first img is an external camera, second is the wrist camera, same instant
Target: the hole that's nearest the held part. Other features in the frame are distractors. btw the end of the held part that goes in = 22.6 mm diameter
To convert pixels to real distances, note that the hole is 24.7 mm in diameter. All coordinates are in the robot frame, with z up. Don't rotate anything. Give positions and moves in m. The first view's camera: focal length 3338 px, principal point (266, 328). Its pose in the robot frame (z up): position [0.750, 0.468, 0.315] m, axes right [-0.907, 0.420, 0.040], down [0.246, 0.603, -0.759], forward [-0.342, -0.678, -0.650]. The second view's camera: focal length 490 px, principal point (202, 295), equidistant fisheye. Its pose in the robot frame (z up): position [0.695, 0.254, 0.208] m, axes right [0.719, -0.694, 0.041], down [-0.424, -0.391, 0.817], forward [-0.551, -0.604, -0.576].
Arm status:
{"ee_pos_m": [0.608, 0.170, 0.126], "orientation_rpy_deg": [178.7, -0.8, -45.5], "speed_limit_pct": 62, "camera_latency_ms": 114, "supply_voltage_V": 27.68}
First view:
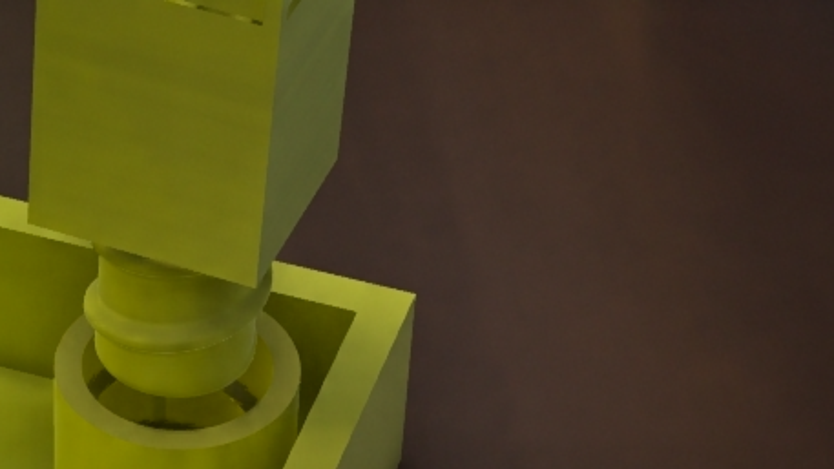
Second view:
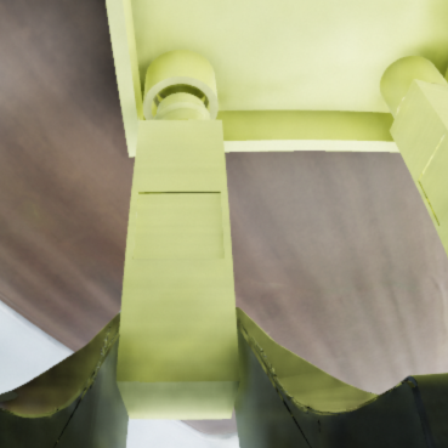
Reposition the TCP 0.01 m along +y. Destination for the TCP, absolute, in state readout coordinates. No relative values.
[0.608, 0.180, 0.126]
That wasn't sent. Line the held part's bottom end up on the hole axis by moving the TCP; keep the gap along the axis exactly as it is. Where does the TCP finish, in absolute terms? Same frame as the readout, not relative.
[0.608, 0.170, 0.126]
